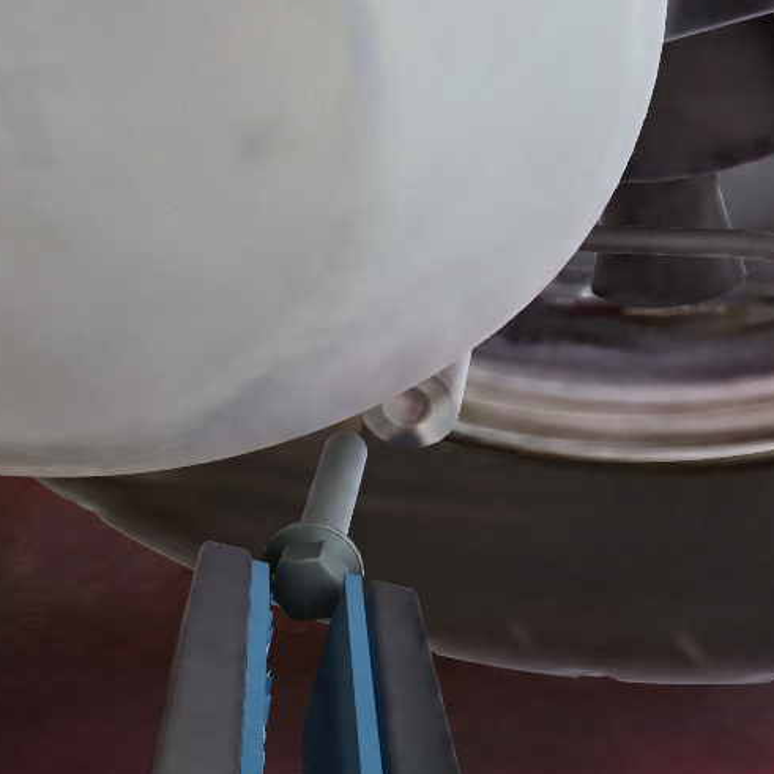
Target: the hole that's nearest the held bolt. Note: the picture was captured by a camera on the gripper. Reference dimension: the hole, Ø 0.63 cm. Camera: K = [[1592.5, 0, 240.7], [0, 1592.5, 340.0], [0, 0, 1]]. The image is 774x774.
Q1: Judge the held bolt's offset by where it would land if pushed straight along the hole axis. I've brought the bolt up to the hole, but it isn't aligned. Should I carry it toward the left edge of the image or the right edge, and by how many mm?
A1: The right edge, 7 mm
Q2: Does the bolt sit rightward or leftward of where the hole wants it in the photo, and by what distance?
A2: Leftward, 7 mm
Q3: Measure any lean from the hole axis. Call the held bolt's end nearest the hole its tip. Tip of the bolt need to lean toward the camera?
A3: Yes
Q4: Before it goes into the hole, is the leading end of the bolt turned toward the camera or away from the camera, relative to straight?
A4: away
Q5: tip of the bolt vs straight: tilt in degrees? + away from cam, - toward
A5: +9°
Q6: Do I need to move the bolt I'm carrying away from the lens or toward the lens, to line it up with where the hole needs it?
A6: I need to move it away from the lens.
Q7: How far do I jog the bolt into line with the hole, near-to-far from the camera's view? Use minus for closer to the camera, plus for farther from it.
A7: +2 mm
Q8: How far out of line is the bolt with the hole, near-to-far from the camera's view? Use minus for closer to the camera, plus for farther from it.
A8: -2 mm
